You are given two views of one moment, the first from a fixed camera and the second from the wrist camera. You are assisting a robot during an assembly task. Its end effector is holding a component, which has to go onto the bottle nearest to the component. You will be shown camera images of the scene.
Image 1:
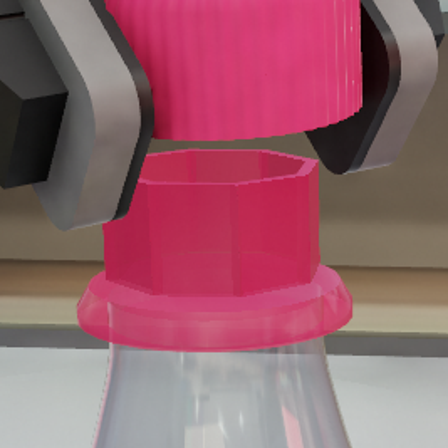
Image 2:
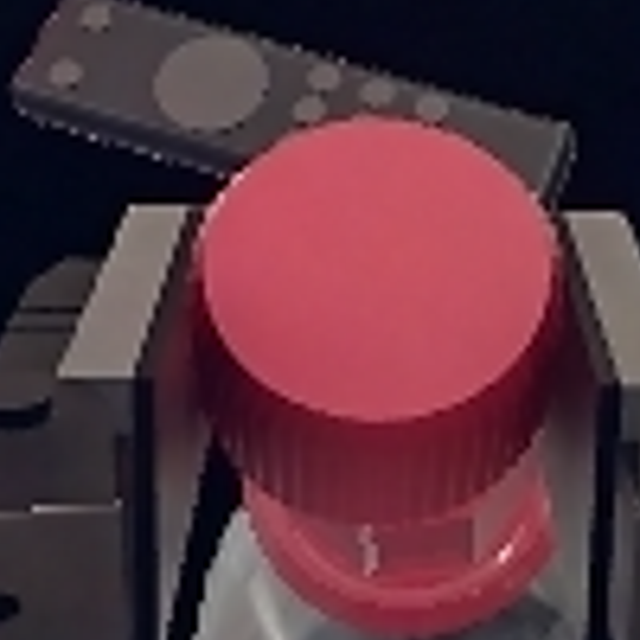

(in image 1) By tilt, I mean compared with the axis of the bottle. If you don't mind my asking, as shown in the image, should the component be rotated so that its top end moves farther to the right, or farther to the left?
Its top end should move 2° farther to the right.
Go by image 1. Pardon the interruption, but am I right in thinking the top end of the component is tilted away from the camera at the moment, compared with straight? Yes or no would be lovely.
No
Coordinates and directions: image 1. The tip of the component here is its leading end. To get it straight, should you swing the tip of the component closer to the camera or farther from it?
closer
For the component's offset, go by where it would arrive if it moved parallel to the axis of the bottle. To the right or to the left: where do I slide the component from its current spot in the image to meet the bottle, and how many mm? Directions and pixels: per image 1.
To the left, 2.0 mm
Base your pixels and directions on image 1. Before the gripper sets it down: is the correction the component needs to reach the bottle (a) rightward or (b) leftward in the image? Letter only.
b
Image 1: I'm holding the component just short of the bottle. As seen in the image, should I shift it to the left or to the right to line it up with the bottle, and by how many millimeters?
To the left, 2.0 mm
